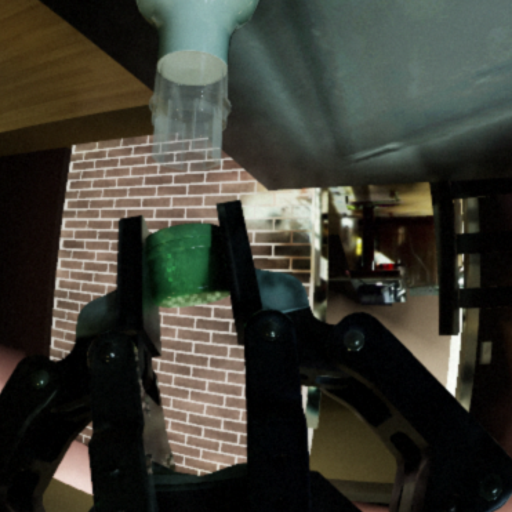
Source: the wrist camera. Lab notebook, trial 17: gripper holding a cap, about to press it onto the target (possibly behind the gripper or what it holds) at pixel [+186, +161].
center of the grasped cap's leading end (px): (184, 237)

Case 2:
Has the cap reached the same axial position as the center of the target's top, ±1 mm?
no

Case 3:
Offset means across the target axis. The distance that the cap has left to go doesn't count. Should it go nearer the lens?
Yes

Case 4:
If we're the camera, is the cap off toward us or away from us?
away from us
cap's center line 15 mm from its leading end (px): (191, 284)
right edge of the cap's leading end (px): (224, 232)

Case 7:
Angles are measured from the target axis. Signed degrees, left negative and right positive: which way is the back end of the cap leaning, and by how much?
+11°

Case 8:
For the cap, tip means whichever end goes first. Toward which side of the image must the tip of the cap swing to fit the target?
Right
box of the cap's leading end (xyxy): [143, 222, 224, 250]
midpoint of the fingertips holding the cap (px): (184, 227)

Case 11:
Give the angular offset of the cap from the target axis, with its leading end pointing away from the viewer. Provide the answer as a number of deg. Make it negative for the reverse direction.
12

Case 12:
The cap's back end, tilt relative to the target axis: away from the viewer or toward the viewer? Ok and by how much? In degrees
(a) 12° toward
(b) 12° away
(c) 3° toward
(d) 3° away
a
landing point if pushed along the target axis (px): (188, 169)
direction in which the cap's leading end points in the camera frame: [-0.14, -0.90, 0.41]
